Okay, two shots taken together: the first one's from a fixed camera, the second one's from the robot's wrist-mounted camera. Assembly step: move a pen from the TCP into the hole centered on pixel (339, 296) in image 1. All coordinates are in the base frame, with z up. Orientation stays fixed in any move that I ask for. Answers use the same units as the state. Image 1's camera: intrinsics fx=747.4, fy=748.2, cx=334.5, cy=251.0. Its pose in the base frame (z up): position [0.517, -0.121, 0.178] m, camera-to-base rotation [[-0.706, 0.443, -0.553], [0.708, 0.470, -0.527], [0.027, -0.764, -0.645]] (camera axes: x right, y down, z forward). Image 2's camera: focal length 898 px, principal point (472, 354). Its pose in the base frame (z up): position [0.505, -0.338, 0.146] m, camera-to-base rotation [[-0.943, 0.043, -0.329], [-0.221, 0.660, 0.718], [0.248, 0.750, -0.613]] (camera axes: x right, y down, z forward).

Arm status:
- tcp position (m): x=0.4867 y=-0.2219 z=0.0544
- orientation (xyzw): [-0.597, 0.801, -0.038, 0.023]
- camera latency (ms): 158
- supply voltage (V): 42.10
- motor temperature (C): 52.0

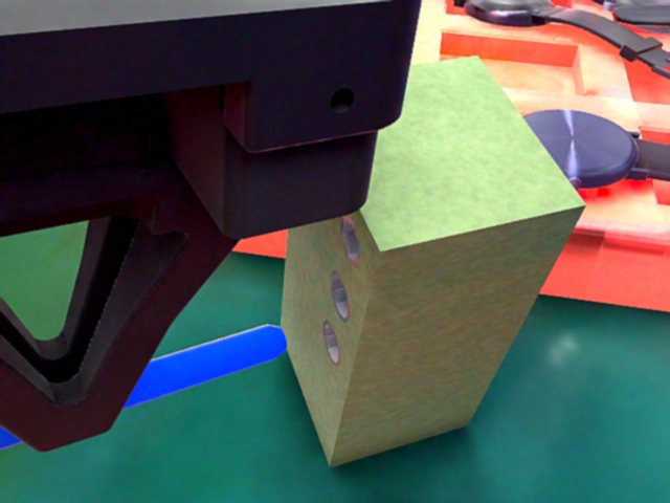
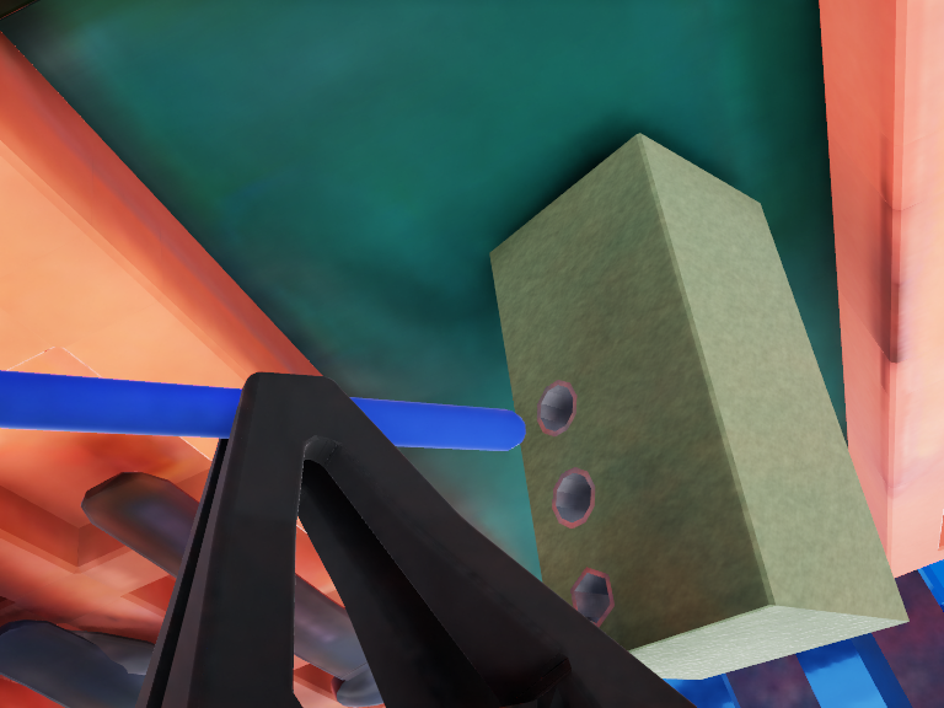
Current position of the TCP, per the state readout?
x=0.4867 y=-0.2219 z=0.0544
